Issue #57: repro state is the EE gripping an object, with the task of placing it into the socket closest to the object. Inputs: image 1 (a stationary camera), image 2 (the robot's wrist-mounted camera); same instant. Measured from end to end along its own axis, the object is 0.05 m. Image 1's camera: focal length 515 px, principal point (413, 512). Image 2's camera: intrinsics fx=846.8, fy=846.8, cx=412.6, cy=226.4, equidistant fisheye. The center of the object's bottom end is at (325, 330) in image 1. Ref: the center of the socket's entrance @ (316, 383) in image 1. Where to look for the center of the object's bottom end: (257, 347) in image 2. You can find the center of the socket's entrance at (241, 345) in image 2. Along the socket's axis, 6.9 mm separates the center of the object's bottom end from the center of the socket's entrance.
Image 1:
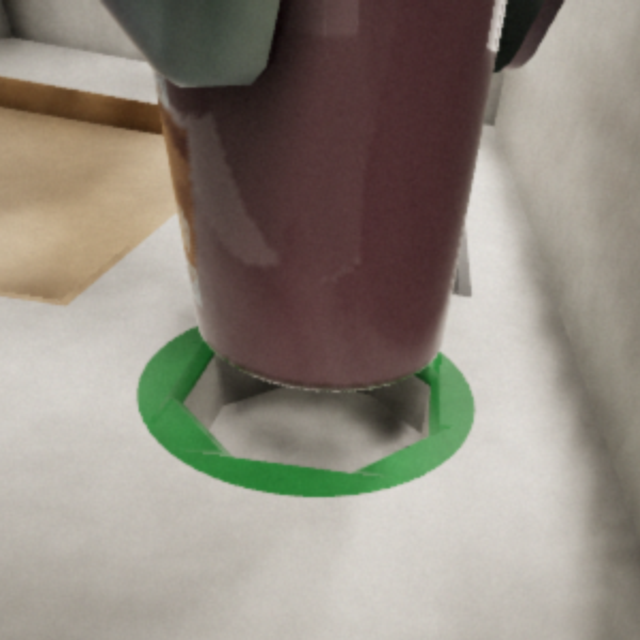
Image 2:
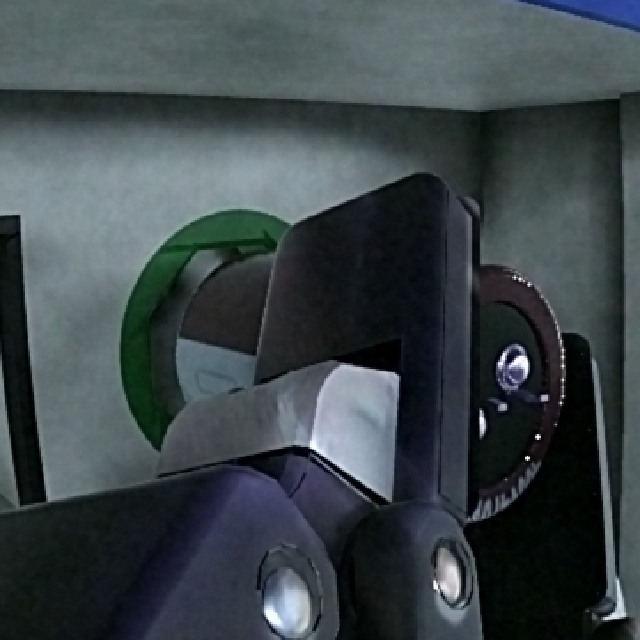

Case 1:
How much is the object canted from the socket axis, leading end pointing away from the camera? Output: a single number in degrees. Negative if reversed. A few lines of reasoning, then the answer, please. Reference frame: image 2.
If it were straight, the object would be seen about 36° from end-on
It's seen about 36° from end-on
Its tail end leans 36 - 36 = 0°
Answer: 0

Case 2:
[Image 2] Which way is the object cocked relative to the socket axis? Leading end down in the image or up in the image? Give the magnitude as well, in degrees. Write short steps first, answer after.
Leading end at (257, 347)
50 mm back along its center line: (520, 402)
If it were straight, that would be at (521, 398)
The difference has a component of 3.8 px down in the image
At about 8.91 px/mm, that's 3.8 / 8.91 = 0.4 mm
Its tail end leans asin(0.4 / 50) = 0° that way
Answer: 0°
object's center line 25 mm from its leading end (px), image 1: (327, 81)
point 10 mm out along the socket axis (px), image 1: (317, 312)
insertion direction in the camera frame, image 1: [-0.14, 0.69, 0.71]
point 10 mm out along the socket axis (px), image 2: (278, 353)
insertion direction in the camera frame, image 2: [-0.72, -0.01, 0.69]
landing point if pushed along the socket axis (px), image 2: (232, 342)
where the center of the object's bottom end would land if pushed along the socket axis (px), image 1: (324, 377)
